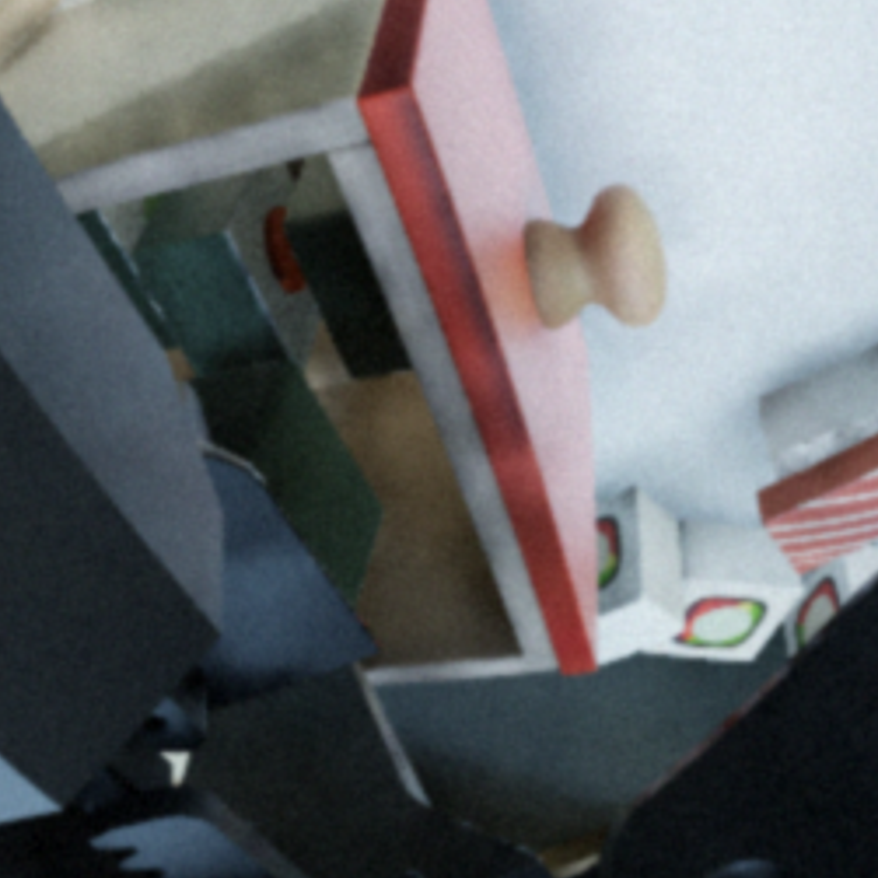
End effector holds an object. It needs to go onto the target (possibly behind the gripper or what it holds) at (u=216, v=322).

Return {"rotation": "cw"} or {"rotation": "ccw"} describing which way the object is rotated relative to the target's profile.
{"rotation": "ccw"}

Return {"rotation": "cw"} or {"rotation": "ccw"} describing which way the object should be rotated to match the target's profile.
{"rotation": "cw"}

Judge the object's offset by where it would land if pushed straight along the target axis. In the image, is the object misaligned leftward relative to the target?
No

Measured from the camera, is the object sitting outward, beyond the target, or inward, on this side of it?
Outward

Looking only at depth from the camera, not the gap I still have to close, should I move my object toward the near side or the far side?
Toward the near side.

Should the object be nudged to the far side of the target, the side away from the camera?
No

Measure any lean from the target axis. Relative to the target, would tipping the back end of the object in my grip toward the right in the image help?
Yes

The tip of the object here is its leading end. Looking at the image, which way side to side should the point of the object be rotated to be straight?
Left

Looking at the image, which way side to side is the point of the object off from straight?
Right
